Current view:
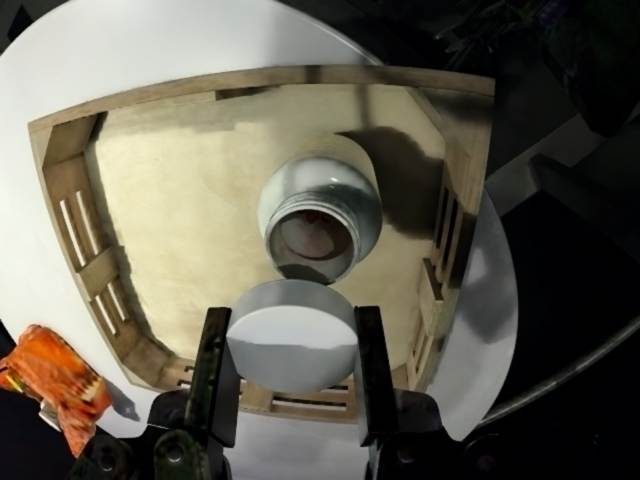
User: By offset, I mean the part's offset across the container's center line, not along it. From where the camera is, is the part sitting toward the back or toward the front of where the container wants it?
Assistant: back
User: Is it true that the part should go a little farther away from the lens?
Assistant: No
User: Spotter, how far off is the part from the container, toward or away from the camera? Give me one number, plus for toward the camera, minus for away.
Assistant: -12 mm
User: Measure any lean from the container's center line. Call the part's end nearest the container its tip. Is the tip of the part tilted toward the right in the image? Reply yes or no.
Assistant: no
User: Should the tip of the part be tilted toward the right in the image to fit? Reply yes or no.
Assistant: yes
